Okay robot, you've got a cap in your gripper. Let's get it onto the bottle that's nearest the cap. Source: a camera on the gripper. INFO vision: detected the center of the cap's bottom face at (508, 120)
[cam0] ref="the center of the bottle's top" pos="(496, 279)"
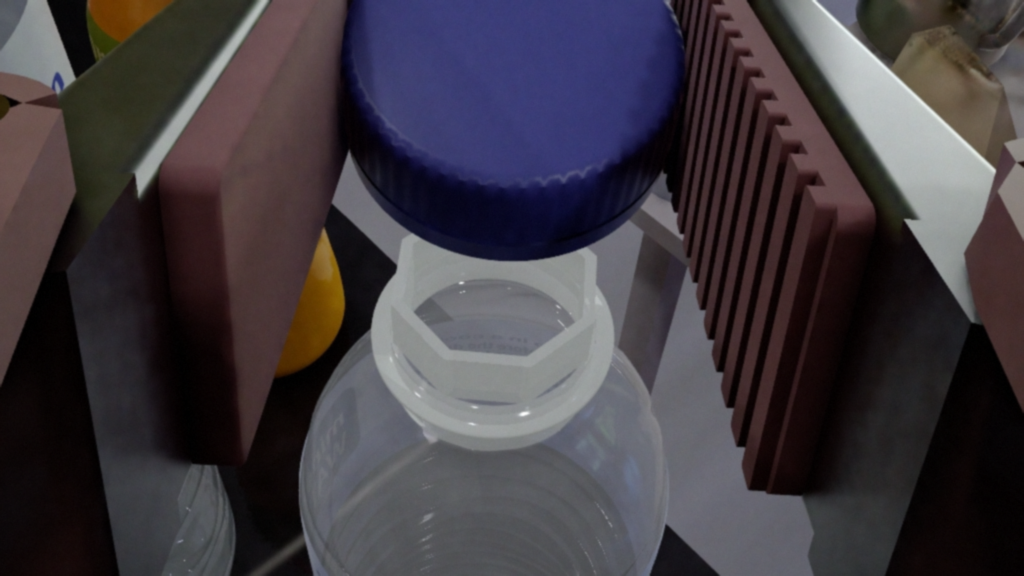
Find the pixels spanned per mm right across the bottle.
8.3
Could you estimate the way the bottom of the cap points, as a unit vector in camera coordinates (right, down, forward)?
[-0.05, 0.46, 0.89]
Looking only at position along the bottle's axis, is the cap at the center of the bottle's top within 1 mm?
No
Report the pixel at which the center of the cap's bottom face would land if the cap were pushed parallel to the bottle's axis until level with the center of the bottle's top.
(497, 301)
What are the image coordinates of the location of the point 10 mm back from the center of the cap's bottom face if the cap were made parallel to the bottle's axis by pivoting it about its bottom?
(513, 39)
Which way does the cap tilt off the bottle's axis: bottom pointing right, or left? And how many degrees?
Left, 1 degree
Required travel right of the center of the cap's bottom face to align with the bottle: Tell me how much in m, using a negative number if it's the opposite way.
0.000
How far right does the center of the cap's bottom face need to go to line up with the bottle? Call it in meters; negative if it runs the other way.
0.000
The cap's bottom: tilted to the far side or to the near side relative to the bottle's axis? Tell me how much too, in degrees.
Far side, 10 degrees
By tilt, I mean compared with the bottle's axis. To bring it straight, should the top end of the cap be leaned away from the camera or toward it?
Lean it 10 degrees away from the camera.
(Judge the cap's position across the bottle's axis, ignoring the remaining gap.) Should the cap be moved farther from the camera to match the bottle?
Yes
